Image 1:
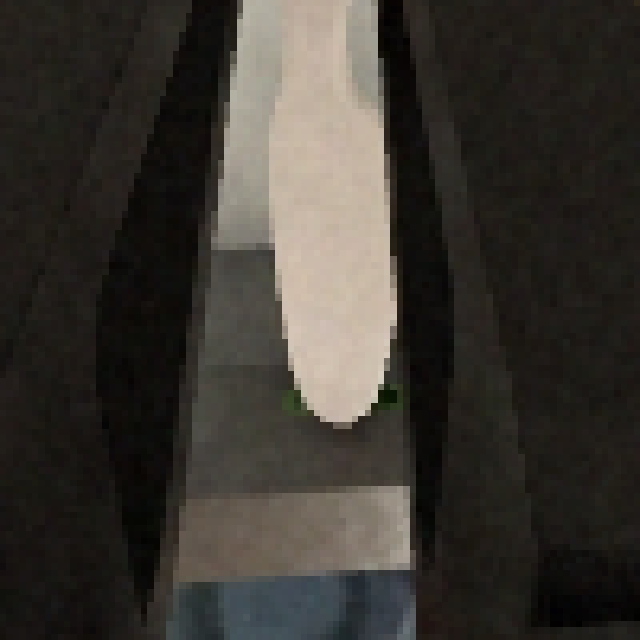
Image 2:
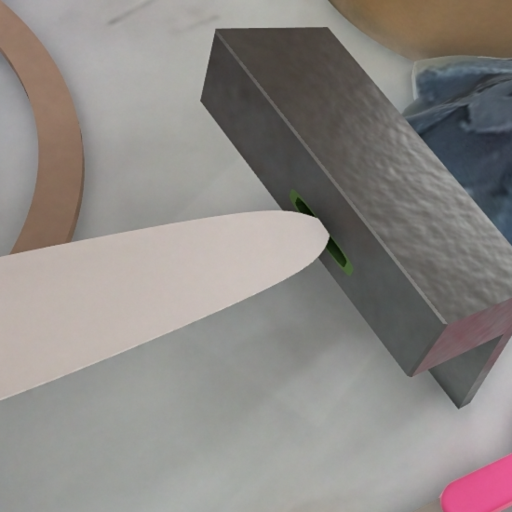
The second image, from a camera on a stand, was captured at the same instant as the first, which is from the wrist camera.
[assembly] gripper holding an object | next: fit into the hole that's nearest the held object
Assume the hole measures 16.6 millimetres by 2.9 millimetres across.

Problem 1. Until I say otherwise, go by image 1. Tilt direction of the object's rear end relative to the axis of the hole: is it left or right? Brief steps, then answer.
Leading end at (337, 419)
50 mm back along its center line: (337, 231)
If it were straight, that would be at (356, 229)
The difference has a component of 19.0 px left
At about 7.14 px/mm, that's 19.0 / 7.14 = 2.7 mm
Its rear end leans asin(2.7 / 50) = 3° that way, so its leading end points right
So: left
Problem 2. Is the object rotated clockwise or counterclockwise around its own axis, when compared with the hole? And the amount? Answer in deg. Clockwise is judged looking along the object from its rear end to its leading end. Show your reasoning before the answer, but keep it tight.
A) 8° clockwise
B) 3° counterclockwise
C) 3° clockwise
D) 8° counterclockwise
Across its leading end, its midline runs from (317, 418) to (357, 421)
Matched to the hole, that would run from (317, 421) to (357, 418)
So it's rolled about 8° clockwise
So: A
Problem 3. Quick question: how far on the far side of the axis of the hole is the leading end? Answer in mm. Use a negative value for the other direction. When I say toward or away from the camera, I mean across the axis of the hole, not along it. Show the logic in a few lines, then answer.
Image 1: leading end at (337, 419), hole at (347, 398)
Image 2: leading end at (322, 228), hole at (320, 231)
Let g be the gap along the axis, d the offset away from image 1's camera, and s the offset to the right in image 1
s ≈ -1.2 mm
In image 1 it looks -2.6 mm out along the axis: 0.4 g + 0.92 d + 0.01 s = -2.6
In image 2 it looks -0.6 mm out along the axis: 0.82 g + 0.5 d + 0.26 s = -0.6
Solving: g = 1.9 mm, d = -3.6 mm
So: -3.6
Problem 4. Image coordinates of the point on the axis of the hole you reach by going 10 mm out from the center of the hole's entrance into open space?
(351, 364)
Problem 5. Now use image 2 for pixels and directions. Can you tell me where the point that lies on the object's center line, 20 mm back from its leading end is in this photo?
(226, 257)
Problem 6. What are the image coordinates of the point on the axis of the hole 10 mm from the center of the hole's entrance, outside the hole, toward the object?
(274, 243)
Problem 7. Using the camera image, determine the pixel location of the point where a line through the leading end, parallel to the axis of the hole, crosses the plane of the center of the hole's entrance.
(331, 226)
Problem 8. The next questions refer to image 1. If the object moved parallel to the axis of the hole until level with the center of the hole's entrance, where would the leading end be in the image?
(337, 426)
